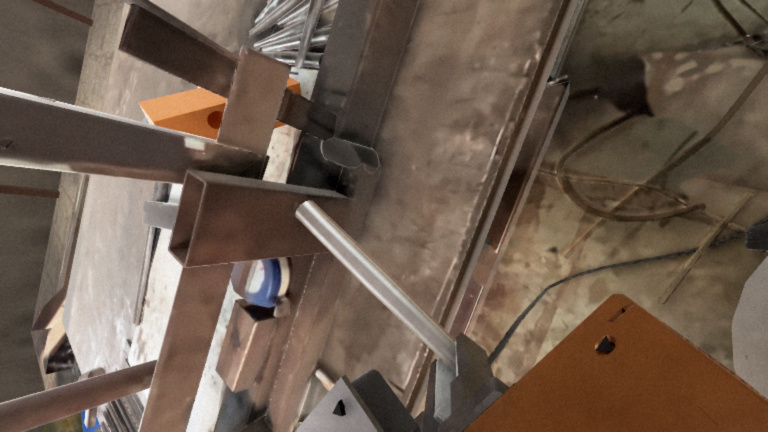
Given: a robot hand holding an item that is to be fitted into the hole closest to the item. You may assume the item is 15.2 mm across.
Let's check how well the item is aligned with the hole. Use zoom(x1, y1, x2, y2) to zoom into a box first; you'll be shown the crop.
zoom(170, 90, 390, 310)
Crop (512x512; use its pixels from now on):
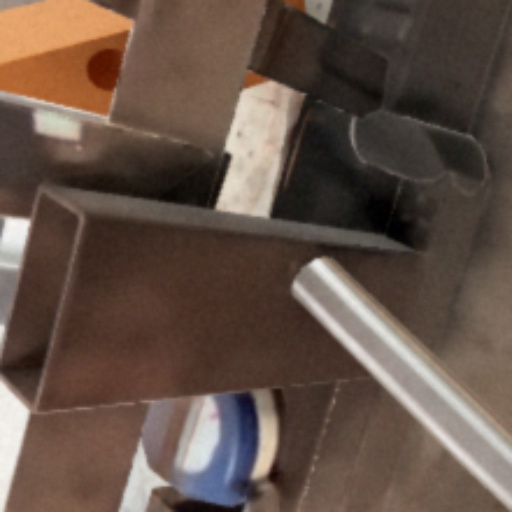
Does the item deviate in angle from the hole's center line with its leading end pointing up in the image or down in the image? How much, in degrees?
up, 11°
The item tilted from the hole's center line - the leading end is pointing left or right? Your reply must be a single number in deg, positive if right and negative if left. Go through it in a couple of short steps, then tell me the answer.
Leading end at [311, 276]
50 mm back along its center line: [429, 390]
If it were straight, that would be at [418, 380]
The difference has a component of 13.3 px right
At about 3.7 px/mm, that's 13.3 / 3.7 = 3.6 mm
Its tail end leans asin(3.6 / 50) = 4° that way, so its leading end points left
Final answer: -4
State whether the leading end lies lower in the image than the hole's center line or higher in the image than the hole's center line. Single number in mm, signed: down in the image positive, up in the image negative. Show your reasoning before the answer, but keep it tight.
Leading end at [311, 276], hole at [110, 70]
Gap along the axis ≈ 140.1 mm
Pushed straight in, it lands at [116, 85]
Its miss has a component of 16.2 px down in the image
Scale that way ≈ 2.56 px/mm
Offset = 16.2 / 2.56 = 6.3 mm
Final answer: 6.3
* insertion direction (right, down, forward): [-0.67, -0.54, 0.51]
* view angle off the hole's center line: 28°
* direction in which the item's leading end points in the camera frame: [-0.71, -0.62, 0.33]
